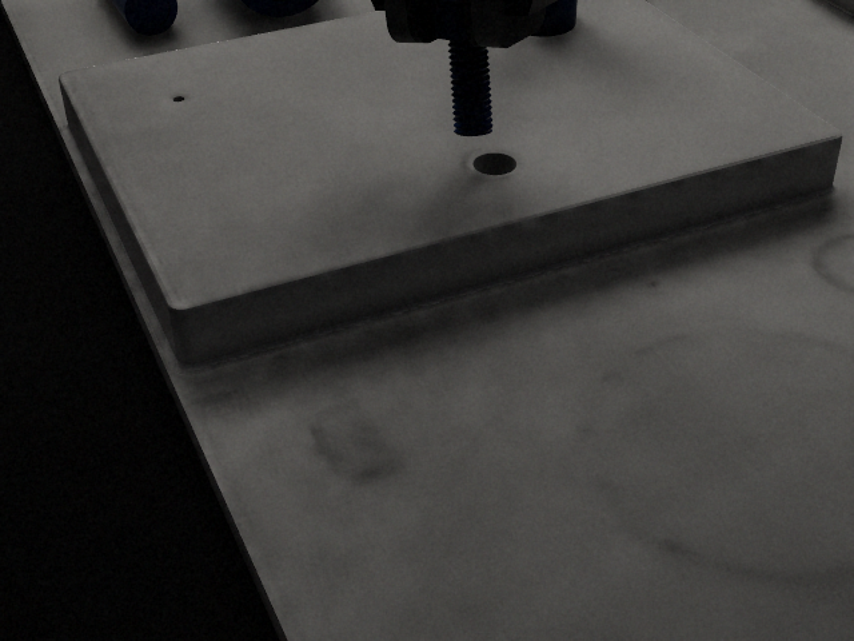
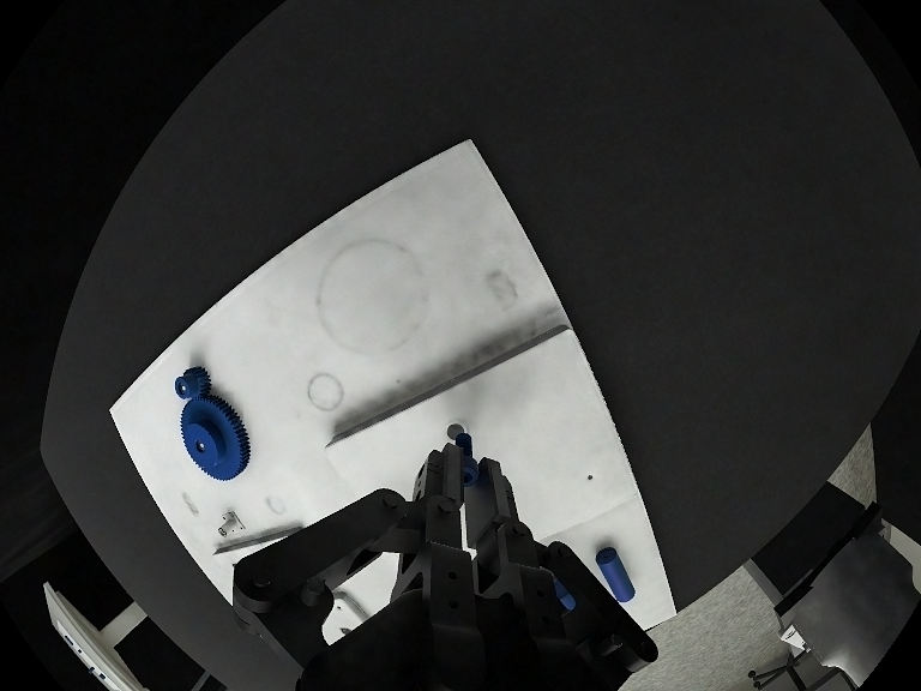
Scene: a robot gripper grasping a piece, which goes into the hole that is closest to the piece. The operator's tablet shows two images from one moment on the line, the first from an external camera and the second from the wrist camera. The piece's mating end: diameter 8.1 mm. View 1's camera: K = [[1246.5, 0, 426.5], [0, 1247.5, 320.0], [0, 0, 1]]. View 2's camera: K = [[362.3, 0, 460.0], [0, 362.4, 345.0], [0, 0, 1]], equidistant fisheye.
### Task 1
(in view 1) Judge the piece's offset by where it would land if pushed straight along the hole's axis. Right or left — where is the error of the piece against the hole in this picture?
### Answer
Left

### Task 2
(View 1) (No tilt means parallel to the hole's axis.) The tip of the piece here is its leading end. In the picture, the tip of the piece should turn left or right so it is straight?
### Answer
left

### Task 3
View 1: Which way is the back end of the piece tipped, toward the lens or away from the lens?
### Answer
Away from the lens
